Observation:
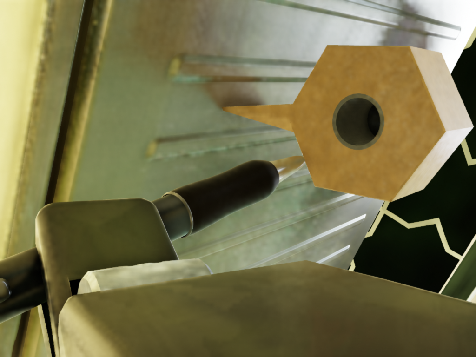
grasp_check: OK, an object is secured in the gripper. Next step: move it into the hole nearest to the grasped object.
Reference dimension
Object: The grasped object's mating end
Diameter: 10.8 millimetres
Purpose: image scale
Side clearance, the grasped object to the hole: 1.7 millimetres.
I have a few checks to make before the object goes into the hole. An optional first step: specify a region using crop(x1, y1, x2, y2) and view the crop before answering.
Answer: crop(206, 0, 476, 270)
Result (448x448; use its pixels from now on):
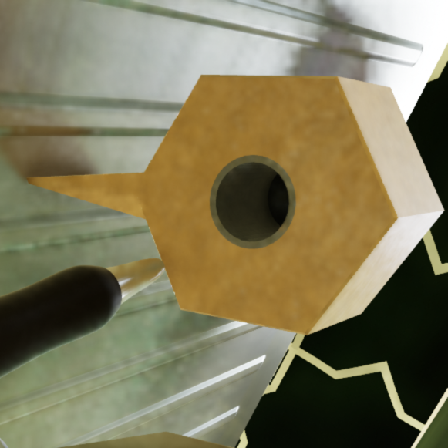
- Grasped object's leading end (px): (159, 266)
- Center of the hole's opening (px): (251, 202)
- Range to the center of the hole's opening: 15.9 cm
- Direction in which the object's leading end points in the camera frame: [0.66, -0.28, 0.70]
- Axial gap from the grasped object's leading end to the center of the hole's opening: 16.8 mm
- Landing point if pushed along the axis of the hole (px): (206, 257)
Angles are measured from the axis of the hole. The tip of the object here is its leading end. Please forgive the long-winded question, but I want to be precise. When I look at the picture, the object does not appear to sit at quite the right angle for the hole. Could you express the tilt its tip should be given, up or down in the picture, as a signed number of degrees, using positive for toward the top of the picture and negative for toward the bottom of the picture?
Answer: -9°
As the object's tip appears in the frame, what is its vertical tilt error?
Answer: Tip tilted up
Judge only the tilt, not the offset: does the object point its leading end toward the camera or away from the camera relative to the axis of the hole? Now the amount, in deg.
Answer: Toward, 5°
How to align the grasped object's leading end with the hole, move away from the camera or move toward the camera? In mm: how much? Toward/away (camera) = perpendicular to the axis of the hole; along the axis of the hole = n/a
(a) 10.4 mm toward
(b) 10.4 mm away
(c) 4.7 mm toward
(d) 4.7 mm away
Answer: a
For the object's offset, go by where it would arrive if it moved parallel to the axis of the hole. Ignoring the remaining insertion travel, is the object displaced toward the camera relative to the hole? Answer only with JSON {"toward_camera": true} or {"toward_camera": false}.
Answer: {"toward_camera": false}
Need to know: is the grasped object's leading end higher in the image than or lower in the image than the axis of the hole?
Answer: Lower
